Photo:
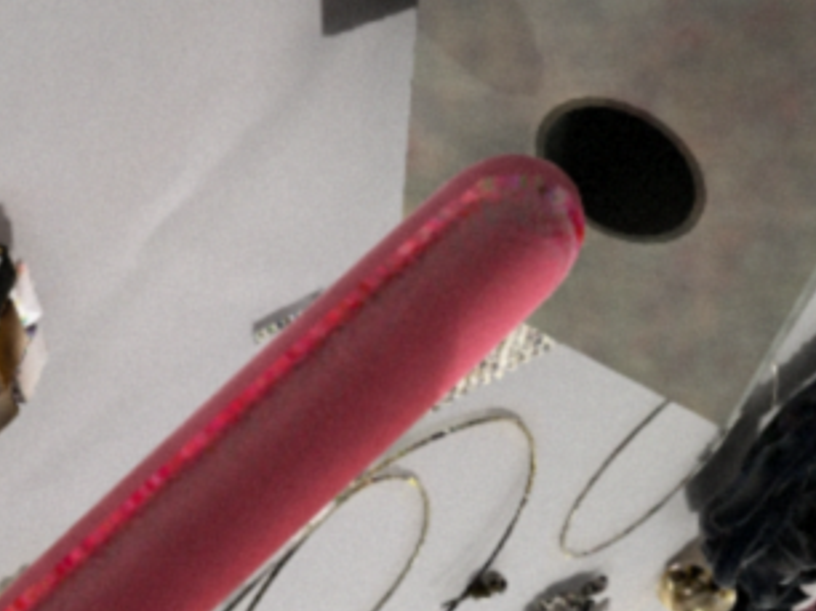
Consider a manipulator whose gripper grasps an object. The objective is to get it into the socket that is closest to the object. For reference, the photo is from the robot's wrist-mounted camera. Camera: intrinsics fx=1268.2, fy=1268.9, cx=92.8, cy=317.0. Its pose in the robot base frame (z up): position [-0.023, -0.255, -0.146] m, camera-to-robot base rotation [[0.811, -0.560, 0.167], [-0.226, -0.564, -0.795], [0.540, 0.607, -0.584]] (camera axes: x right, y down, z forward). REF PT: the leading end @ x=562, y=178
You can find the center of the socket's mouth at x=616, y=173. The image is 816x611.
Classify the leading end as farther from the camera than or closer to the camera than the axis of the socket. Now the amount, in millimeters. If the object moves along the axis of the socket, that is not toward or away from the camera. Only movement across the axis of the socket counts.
Closer, 1 mm

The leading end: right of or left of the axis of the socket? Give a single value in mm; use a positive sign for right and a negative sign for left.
-3

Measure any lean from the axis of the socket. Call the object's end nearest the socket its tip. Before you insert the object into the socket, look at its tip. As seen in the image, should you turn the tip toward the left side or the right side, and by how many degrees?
The left side, 10 degrees

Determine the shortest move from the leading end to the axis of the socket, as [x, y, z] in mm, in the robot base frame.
[0.7, -1.8, 2.6]

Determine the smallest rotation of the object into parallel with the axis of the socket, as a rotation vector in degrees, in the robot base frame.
[-3, 15, -11]

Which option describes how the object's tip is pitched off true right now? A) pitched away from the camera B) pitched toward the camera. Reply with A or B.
B

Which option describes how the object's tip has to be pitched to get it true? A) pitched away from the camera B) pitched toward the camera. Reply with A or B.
A
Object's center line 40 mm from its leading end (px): x=183, y=525
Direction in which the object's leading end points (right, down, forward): [0.74, -0.67, 0.02]
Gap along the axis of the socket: 4 mm
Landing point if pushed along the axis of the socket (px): x=586, y=146
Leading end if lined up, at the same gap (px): x=592, y=205
